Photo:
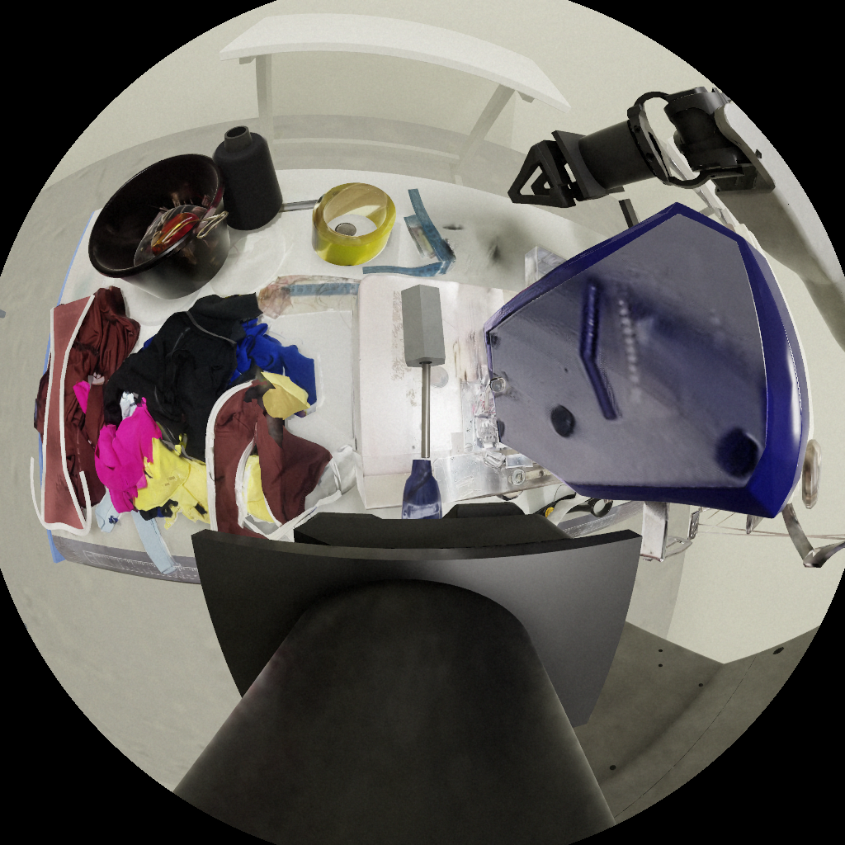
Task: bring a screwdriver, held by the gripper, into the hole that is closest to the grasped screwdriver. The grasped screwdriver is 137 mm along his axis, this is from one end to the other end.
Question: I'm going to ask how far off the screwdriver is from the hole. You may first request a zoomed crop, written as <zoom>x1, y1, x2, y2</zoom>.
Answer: <zoom>370, 340, 470, 440</zoom>
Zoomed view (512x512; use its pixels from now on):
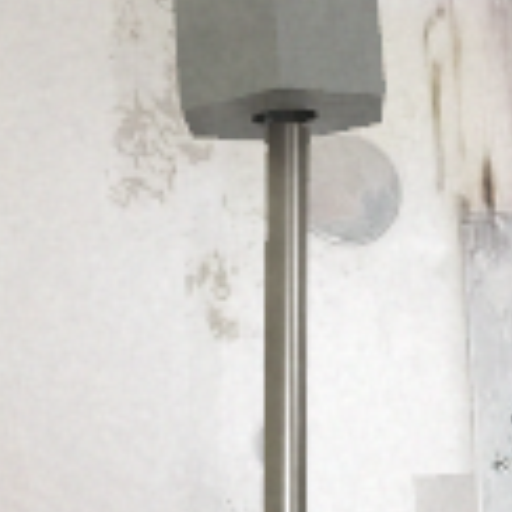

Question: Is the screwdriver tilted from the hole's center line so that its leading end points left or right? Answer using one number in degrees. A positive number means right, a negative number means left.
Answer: 3.7

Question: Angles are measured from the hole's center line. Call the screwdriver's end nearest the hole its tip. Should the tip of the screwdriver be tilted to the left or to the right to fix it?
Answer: The tip should be tilted to the left.

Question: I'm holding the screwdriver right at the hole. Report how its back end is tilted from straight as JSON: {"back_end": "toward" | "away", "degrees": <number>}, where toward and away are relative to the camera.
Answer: {"back_end": "toward", "degrees": 5.6}

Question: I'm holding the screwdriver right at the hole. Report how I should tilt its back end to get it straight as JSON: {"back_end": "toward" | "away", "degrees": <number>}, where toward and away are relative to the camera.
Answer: {"back_end": "away", "degrees": 5.6}

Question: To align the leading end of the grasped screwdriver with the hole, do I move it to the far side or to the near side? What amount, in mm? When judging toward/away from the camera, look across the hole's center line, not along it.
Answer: 2 mm to the near side
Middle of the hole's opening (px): [284, 117]
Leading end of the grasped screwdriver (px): [287, 126]
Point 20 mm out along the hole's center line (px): [297, 299]

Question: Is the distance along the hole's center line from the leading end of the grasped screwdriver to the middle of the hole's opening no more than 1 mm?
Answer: Yes
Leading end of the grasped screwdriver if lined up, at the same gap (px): [285, 121]
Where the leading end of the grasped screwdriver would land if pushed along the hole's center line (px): [287, 122]
